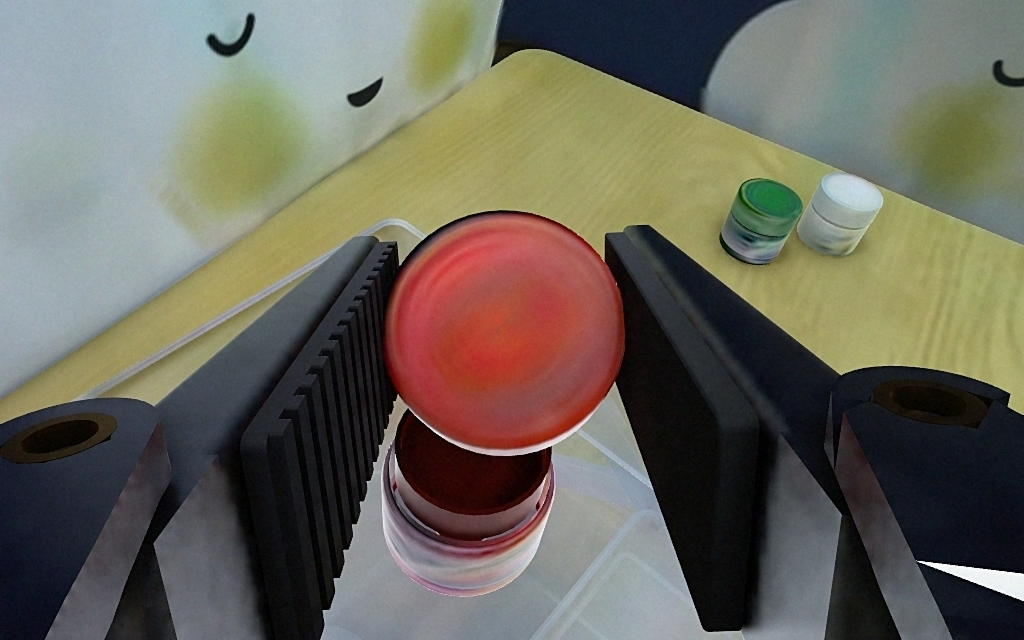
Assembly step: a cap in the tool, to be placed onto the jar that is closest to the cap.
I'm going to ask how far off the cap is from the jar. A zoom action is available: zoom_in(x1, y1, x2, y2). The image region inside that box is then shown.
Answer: zoom_in(220, 170, 670, 620)
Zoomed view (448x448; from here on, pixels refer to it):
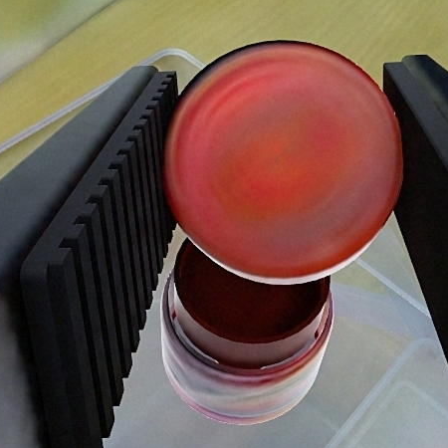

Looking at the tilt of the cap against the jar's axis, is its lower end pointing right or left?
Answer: Right

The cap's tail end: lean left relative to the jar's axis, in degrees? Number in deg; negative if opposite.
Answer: 4
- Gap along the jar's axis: 27.7 mm
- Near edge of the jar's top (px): [241, 343]
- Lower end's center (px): [283, 170]
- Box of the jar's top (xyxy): [173, 208, 330, 343]
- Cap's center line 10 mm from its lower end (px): [281, 156]

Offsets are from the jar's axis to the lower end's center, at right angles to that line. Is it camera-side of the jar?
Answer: No.

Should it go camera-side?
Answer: Yes.
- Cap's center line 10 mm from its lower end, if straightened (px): [291, 124]
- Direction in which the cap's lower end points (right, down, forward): [0.01, 0.23, 0.97]
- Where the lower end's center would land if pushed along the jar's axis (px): [266, 270]

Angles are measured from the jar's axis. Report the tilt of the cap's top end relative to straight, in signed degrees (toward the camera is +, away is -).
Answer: +30°

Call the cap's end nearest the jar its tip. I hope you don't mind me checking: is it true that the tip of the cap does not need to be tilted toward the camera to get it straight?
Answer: No
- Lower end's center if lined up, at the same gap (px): [267, 171]

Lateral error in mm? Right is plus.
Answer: 2.4 mm

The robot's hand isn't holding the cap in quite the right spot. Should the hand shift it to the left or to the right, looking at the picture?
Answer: It should shift it to the left.
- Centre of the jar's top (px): [253, 271]
